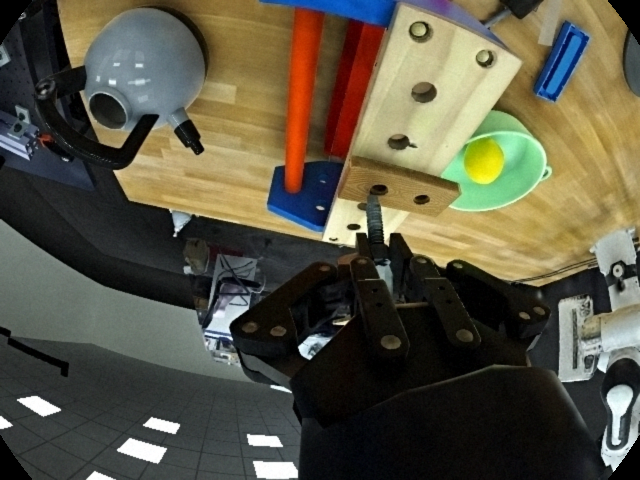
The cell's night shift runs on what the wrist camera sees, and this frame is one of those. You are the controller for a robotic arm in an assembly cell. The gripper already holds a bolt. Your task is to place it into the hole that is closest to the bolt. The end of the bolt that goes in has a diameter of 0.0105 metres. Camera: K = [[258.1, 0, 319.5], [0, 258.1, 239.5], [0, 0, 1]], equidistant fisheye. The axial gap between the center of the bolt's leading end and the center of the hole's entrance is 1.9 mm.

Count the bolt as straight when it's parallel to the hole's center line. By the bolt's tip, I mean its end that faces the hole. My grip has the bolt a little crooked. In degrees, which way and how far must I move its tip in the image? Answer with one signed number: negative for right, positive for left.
-3.3°
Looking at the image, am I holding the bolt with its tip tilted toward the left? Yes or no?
Yes
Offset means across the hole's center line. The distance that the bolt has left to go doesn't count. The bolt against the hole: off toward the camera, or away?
away
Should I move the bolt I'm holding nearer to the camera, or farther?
I should move it nearer.
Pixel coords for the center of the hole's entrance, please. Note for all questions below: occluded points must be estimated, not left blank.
(379, 190)
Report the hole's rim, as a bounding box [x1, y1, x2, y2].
[370, 185, 388, 195]
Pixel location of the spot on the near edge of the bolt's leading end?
(372, 194)
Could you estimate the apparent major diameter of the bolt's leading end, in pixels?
11
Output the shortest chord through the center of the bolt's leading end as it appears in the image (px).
6
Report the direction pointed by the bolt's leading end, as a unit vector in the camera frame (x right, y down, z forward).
[0.02, -0.90, 0.44]
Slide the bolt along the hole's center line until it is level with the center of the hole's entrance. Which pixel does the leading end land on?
(372, 195)
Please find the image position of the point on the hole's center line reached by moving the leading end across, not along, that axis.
(379, 192)
